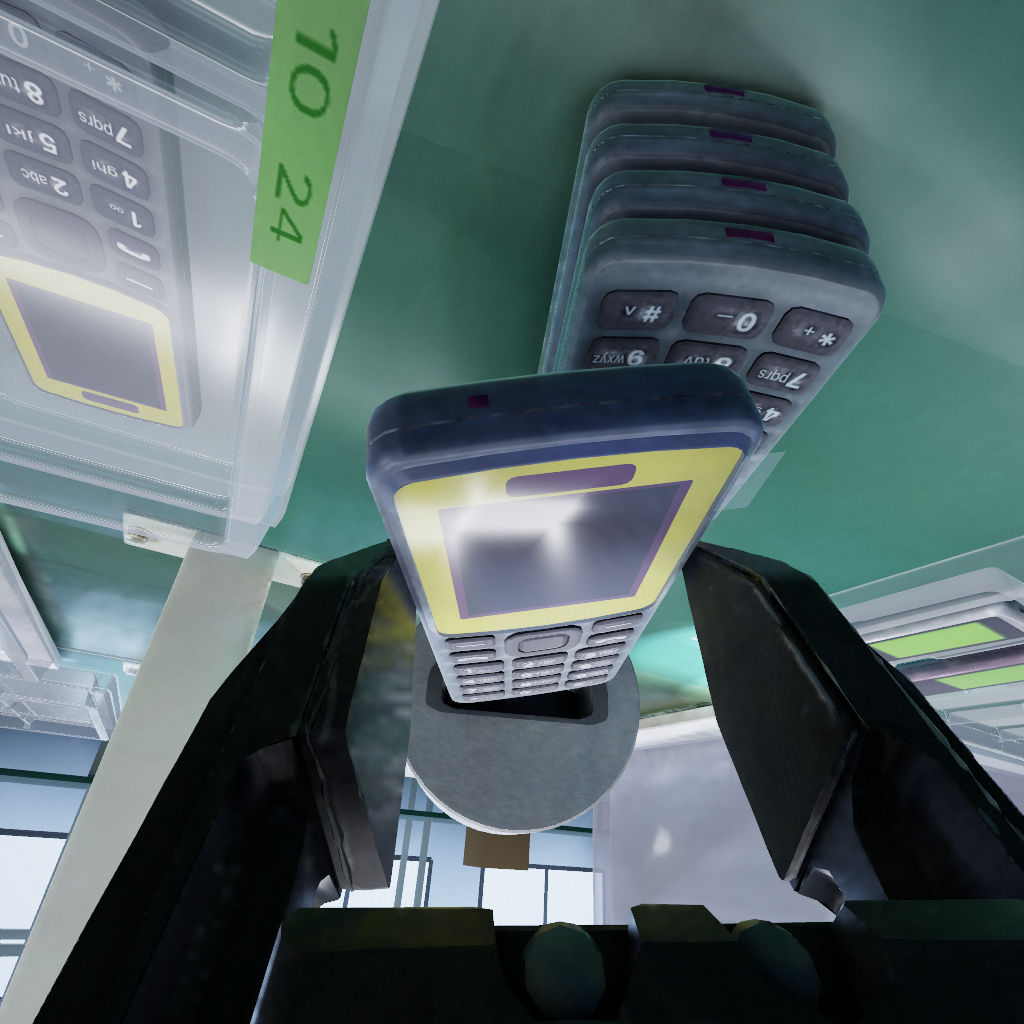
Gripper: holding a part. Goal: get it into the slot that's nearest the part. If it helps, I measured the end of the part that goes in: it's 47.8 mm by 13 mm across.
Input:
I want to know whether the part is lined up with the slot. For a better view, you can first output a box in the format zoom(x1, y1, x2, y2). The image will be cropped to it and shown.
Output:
zoom(400, 300, 840, 740)
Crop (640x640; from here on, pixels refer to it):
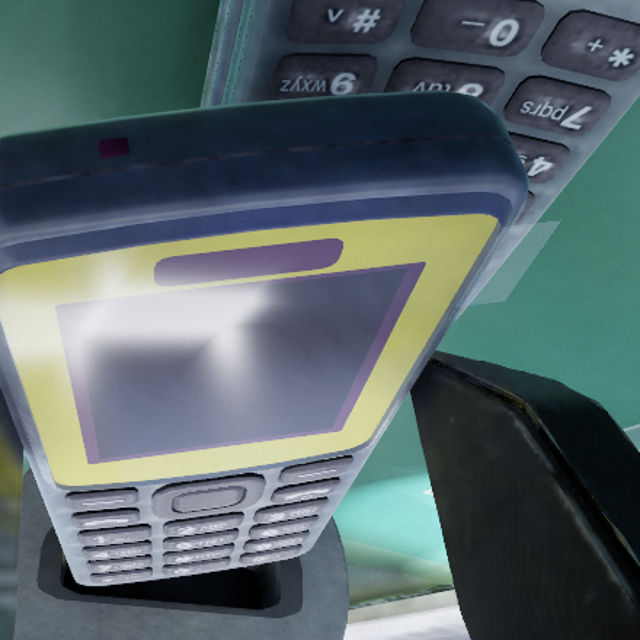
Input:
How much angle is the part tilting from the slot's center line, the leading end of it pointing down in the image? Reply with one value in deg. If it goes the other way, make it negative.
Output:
0
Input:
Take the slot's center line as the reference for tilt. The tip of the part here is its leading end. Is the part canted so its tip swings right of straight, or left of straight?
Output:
Right
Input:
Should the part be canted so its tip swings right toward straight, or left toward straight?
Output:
Left
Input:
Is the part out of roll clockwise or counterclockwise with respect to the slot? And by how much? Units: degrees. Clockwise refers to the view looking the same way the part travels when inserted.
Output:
12° counterclockwise
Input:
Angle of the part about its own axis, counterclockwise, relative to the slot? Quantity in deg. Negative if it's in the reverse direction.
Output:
12
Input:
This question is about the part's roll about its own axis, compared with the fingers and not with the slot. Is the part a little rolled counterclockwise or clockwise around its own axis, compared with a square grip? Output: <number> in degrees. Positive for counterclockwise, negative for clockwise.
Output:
8
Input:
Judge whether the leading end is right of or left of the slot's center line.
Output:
Right
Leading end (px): x=189, y=550
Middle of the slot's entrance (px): x=172, y=568
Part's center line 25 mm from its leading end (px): x=194, y=514
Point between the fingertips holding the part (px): x=212, y=362
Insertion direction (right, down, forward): [-0.09, 0.50, 0.86]
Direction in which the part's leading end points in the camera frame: [-0.01, 0.51, 0.86]
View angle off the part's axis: 14°
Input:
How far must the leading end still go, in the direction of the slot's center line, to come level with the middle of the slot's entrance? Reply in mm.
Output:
Can't tell exactly from nearly end-on: about 9 to 29 mm. A look from the side would settle it.
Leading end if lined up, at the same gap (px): x=180, y=549
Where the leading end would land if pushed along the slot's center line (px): x=180, y=569
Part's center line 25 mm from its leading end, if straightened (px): x=205, y=515
